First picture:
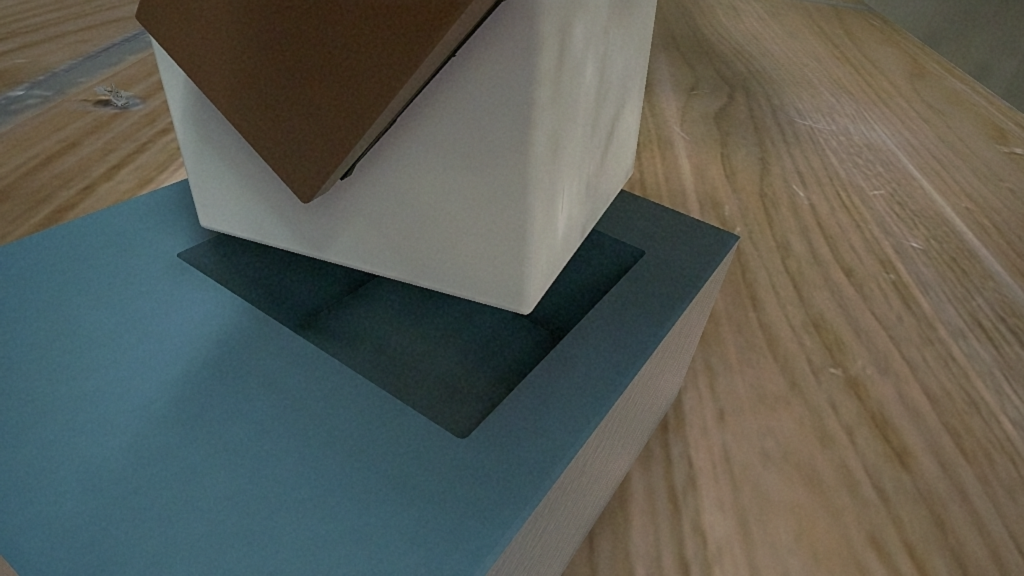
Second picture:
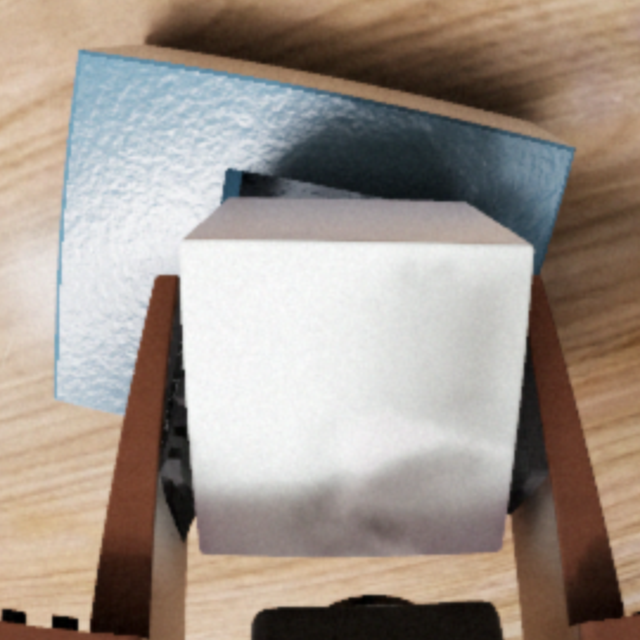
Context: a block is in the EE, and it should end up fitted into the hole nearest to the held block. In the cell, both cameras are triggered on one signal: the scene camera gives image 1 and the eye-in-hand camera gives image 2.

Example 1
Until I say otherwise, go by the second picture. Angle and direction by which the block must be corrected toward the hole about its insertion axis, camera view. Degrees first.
10° clockwise

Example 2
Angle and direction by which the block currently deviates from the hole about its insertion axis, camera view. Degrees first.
10° counterclockwise

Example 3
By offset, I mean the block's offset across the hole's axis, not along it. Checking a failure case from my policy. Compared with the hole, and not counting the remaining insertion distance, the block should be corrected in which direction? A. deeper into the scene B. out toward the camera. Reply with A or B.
A

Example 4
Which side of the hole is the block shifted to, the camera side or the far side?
The camera side, 1.4 mm.

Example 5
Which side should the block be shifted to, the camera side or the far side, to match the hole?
The far side, 1.4 mm.

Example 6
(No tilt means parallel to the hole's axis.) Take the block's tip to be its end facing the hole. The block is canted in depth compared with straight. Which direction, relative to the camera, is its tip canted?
Away from the camera

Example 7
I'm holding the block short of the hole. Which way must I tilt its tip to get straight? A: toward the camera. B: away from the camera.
A

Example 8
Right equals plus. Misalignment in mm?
4.8 mm

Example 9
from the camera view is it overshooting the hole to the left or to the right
to the right

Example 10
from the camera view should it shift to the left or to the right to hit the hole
to the left

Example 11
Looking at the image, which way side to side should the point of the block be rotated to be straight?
Right

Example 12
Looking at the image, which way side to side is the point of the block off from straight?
Left
